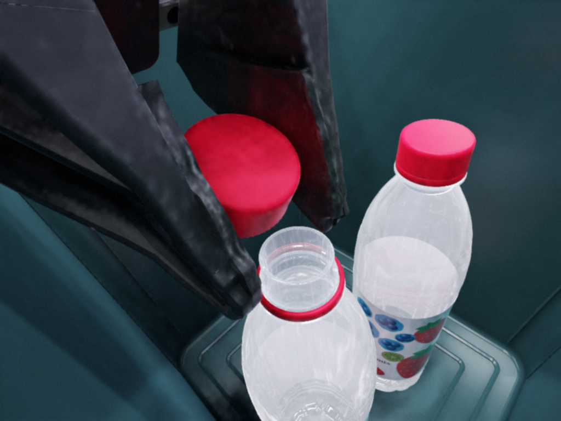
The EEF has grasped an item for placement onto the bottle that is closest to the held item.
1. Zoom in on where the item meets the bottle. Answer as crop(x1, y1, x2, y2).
crop(140, 60, 390, 310)
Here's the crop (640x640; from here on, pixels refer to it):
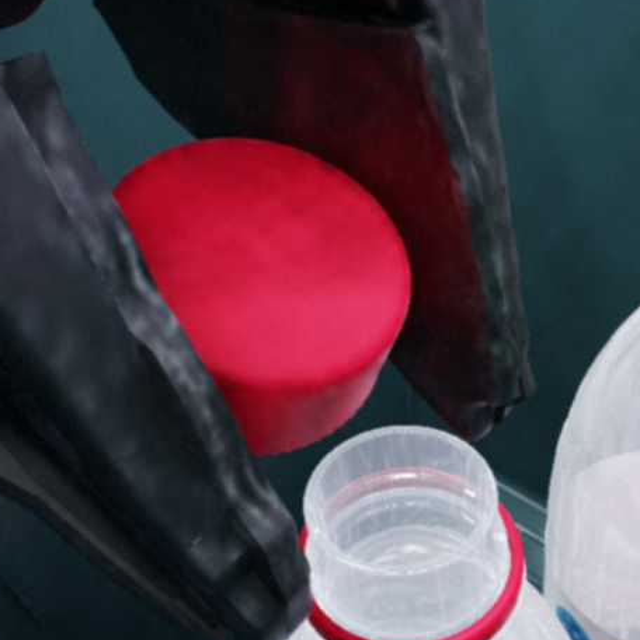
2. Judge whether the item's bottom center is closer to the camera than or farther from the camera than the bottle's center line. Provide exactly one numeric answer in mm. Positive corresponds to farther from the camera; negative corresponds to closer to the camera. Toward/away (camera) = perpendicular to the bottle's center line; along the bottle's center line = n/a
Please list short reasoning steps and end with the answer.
Bottom at (241, 325), bottle at (399, 493)
Gap along the axis ≈ 26.6 mm
Pushed straight on, it lands at (282, 484)
Its miss has a component of 30.7 px farther from the camera
Scale that way ≈ 5.91 px/mm
Offset = 30.7 / 5.91 = 5.2 mm
=> 5.2
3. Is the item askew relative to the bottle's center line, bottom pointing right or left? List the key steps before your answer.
Bottom at (241, 325)
10 mm back along its center line: (255, 269)
If it were straight, that would be at (222, 248)
The difference has a component of 30.3 px right
At about 10.01 px/mm, that's 30.3 / 10.01 = 3.0 mm
Its rear end leans asin(3.0 / 10) = 17° that way, so its bottom points left
=> left
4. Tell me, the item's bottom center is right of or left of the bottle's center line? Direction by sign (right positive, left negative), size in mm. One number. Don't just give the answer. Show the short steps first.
Bottom at (241, 325), bottle at (399, 493)
Gap along the axis ≈ 26.6 mm
Pushed straight on, it lands at (282, 484)
Its miss has a component of 113.3 px left
Scale that way ≈ 7.79 px/mm
Offset = 113.3 / 7.79 = 14.5 mm
=> -14.5
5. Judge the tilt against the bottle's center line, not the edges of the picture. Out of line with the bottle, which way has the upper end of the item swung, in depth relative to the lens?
Toward the lens
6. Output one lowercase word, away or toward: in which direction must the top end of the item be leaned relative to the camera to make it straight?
away
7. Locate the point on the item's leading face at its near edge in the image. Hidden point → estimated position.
(243, 457)
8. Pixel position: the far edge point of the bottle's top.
(382, 425)
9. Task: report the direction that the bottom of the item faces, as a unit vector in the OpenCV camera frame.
[-0.25, 0.50, 0.83]
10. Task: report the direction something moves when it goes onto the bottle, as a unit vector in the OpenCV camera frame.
[0.10, 0.73, 0.67]
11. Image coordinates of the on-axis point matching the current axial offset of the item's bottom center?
(380, 330)
